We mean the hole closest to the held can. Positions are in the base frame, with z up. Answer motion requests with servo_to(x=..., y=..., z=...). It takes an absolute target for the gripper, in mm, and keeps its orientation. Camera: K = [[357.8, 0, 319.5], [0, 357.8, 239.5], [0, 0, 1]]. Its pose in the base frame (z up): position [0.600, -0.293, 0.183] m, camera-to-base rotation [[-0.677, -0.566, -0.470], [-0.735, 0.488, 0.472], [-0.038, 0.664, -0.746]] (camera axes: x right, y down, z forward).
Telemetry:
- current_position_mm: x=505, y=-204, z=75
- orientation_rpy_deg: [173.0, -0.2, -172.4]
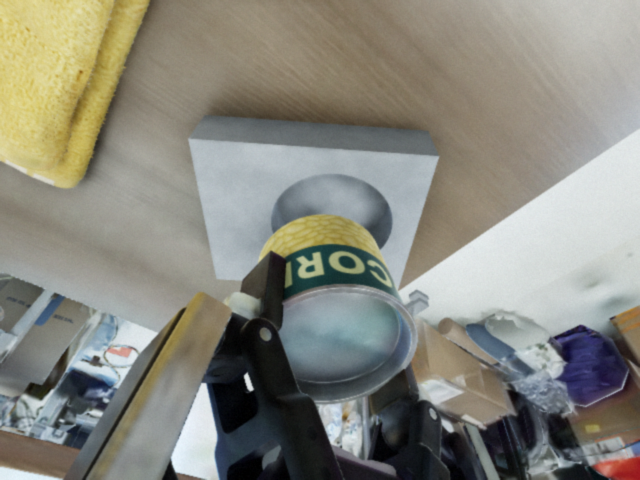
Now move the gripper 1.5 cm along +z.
servo_to(x=505, y=-204, z=90)
